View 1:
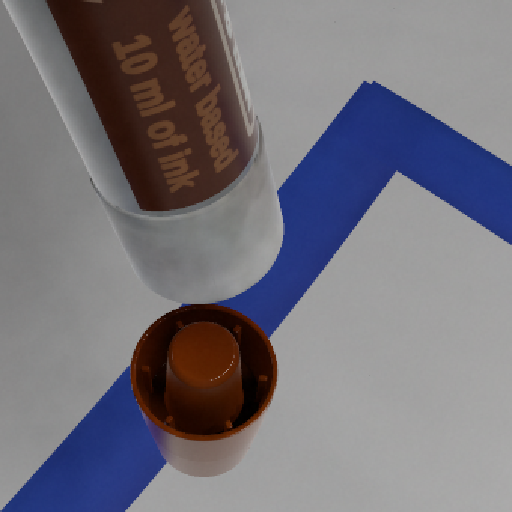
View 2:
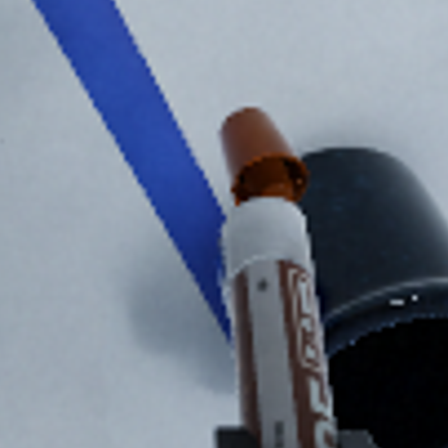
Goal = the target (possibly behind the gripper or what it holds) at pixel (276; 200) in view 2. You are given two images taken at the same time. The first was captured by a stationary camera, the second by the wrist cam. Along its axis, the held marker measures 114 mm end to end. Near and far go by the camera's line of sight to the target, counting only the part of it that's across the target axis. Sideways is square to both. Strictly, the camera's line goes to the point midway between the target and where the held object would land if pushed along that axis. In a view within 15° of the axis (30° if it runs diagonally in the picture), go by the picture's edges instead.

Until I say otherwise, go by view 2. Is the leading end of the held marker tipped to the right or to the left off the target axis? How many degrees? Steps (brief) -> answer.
Leading end at (263, 225)
50 mm back along its center line: (287, 428)
If it were straight, that would be at (332, 404)
The difference has a component of 51.9 px to the left
At about 5.54 px/mm, that's 51.9 / 5.54 = 9.4 mm
Its rear end leans asin(9.4 / 50) = 11° that way, so its leading end points to the right
Final answer: Right, 11°
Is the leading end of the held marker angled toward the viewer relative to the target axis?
Yes
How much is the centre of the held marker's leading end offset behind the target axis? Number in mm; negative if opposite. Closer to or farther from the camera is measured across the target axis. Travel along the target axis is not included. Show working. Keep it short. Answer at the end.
View 2: leading end at (263, 225), target at (276, 200)
View 1: leading end at (205, 236), target at (203, 351)
Let g be the gap along the axis, d the offset away from view 2's camera, and s the offset to the right in view 2
s ≈ -4.9 mm
In view 2 it looks 3.8 mm out along the axis: 0.66 g + 0.75 d + 0.01 s = 3.8
In view 1 it looks 12.8 mm out along the axis: 0.4 g - 0.71 d - 0.58 s = 12.8
Solving: g = 13.3 mm, d = -6.5 mm
Final answer: -6.5
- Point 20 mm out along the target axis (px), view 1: (202, 272)
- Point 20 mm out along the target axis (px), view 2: (301, 258)
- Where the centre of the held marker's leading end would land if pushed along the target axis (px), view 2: (248, 188)
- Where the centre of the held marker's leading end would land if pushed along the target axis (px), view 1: (206, 291)
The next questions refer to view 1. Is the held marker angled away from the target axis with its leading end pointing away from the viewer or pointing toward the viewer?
Toward
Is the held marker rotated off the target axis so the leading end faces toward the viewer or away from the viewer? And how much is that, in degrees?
Toward, 4°
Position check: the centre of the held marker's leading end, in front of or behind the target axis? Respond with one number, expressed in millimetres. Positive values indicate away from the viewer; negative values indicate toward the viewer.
+8.2
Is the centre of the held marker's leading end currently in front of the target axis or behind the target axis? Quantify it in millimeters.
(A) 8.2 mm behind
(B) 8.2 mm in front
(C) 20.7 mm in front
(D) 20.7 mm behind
A
